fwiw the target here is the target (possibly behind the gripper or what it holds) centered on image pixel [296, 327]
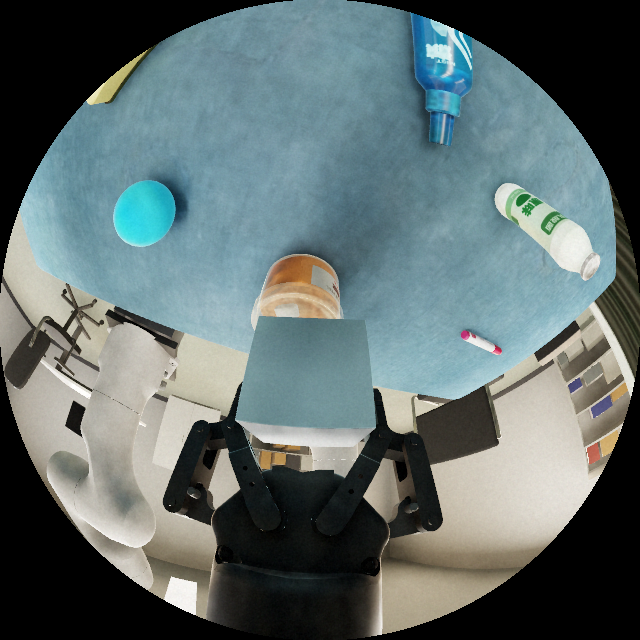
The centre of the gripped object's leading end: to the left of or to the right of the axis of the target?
right
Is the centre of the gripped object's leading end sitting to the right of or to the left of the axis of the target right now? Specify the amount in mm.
14.1 mm right
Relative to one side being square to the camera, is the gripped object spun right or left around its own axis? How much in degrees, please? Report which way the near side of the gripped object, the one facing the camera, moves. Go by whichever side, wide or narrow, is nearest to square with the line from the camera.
2° left
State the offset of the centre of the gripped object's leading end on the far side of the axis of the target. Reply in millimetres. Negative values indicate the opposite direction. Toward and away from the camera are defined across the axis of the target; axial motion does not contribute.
-17.5
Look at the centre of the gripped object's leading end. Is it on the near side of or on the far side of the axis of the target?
near side
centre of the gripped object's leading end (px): (311, 347)
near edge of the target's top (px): (298, 292)
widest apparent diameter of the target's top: 93 px
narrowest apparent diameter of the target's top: 59 px
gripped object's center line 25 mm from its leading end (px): (310, 376)
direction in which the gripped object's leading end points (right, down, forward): [0.03, -0.76, 0.65]
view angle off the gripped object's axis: 57°
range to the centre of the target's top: 20.2 cm
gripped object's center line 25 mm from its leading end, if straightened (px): (309, 376)
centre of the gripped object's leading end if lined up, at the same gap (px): (292, 357)
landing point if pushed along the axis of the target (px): (313, 316)
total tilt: 1°
